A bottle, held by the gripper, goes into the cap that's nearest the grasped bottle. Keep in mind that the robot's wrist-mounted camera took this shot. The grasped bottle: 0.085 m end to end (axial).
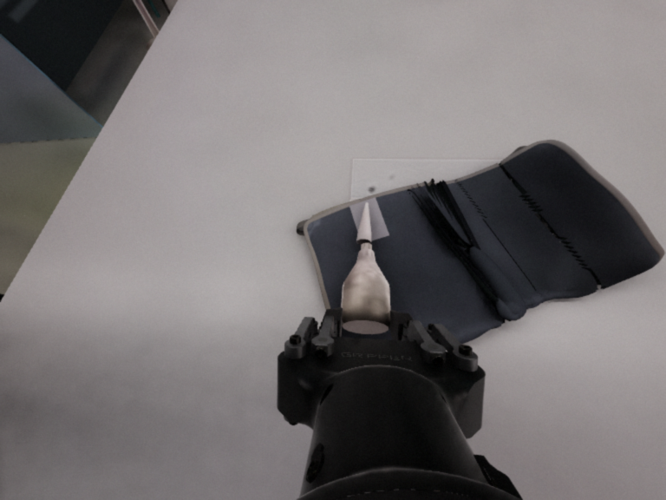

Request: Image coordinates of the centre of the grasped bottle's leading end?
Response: [366, 245]
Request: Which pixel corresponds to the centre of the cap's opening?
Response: [363, 242]
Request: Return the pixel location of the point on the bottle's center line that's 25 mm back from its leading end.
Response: [366, 266]
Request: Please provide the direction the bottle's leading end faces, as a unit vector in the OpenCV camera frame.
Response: [0.09, -0.83, 0.55]
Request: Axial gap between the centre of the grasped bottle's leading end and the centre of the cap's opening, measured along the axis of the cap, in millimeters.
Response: 5.4 mm
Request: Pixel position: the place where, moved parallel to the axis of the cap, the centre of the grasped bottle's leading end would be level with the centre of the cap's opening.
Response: [366, 241]
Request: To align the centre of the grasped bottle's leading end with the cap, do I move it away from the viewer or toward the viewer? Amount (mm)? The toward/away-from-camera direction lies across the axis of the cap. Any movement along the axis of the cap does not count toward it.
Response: Can't tell exactly from this view: somewhere between 4.0 mm toward and 6.0 mm away. I'd look again from closer, or from another side.
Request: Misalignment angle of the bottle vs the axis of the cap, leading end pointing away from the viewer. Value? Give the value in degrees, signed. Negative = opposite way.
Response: 8
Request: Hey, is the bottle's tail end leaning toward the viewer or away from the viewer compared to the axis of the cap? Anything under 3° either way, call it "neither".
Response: toward
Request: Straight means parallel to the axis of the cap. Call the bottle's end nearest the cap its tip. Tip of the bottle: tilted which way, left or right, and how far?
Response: 3° to the left
